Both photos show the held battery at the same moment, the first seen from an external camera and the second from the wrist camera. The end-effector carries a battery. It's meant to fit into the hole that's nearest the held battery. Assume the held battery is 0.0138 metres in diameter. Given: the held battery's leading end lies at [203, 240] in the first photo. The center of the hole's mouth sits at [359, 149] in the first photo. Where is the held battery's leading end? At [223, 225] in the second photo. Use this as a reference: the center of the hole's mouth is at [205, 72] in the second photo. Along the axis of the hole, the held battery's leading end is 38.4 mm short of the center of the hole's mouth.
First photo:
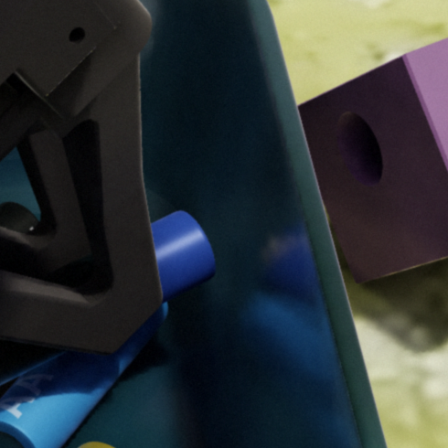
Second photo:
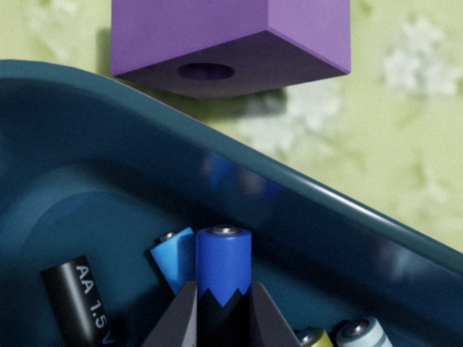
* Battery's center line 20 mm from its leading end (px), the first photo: [109, 287]
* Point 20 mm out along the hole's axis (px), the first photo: [272, 183]
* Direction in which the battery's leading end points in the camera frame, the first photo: [0.83, -0.41, 0.39]
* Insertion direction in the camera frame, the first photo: [0.83, -0.33, 0.46]
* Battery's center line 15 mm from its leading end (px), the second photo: [223, 284]
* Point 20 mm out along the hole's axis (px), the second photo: [205, 151]
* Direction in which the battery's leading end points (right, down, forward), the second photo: [0.01, -1.00, -0.05]
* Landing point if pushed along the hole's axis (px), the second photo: [224, 75]
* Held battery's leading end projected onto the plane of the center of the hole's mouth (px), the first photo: [373, 172]
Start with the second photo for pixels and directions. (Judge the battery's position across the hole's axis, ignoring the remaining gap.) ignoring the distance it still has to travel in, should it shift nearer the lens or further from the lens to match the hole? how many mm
nearer the lens, 3 mm
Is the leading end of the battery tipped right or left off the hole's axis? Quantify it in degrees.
0°
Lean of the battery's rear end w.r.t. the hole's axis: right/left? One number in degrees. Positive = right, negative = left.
0
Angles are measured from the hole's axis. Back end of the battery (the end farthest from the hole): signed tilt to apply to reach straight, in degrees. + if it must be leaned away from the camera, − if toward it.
-6°
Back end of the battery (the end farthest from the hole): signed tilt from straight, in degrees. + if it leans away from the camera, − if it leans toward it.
6°
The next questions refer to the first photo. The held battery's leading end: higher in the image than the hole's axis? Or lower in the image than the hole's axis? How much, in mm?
Lower, 5 mm
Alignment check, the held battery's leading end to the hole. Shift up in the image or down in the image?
Up
